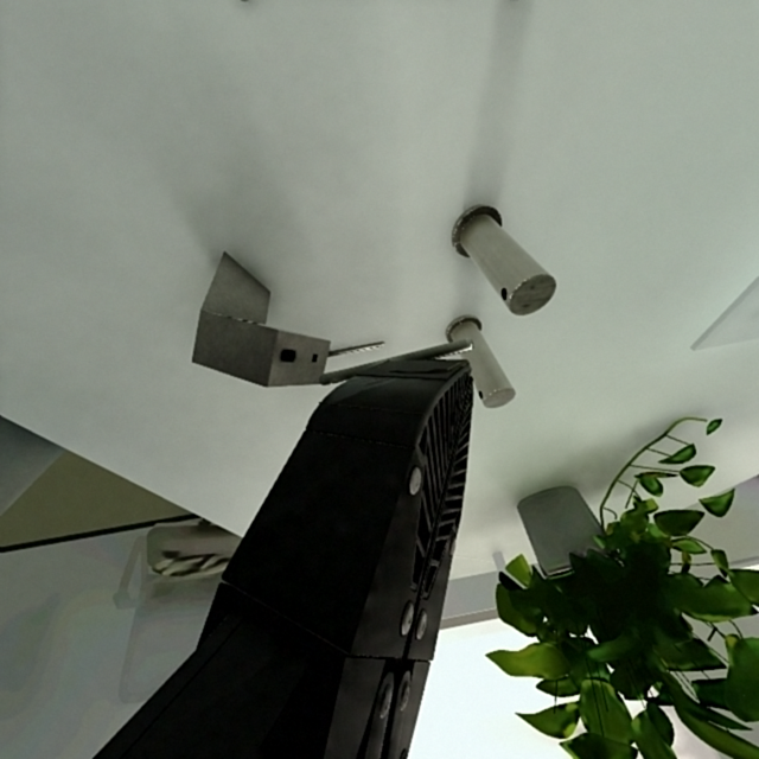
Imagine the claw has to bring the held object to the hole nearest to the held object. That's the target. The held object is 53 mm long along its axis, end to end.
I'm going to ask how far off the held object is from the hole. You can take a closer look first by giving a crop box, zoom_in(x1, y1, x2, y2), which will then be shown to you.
zoom_in(230, 290, 390, 450)
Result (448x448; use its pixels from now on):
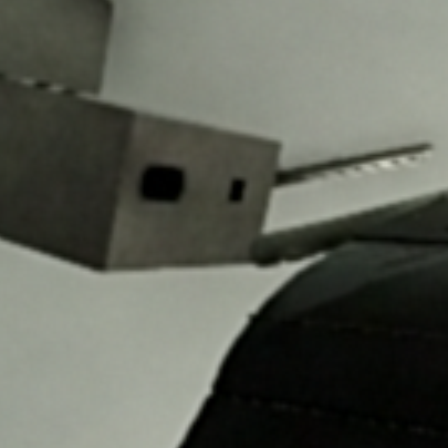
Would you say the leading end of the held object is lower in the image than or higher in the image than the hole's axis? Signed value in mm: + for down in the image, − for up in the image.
5.7
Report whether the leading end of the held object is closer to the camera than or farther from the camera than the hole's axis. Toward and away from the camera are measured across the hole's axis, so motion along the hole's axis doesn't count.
closer
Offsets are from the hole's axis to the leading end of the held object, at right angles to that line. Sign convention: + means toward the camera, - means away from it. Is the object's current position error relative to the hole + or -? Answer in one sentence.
The error is +.
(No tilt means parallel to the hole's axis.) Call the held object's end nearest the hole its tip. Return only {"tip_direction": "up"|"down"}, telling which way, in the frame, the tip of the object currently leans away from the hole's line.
{"tip_direction": "down"}
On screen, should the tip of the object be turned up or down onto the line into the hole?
up
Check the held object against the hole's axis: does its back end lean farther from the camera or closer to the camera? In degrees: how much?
farther, 1°
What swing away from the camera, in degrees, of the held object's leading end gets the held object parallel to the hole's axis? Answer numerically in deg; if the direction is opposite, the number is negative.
1
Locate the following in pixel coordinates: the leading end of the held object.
(252, 255)
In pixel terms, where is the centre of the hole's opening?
(162, 183)
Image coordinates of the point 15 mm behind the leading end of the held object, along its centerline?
(360, 228)
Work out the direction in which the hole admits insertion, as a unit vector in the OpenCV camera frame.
[-0.91, -0.25, 0.34]
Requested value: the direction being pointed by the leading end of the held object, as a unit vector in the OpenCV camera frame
[-0.94, 0.22, 0.26]
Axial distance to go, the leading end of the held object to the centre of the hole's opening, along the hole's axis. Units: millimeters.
17.5 mm
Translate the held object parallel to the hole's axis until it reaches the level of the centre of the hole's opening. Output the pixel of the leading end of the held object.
(143, 221)
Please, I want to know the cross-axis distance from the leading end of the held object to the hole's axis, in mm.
5.9 mm
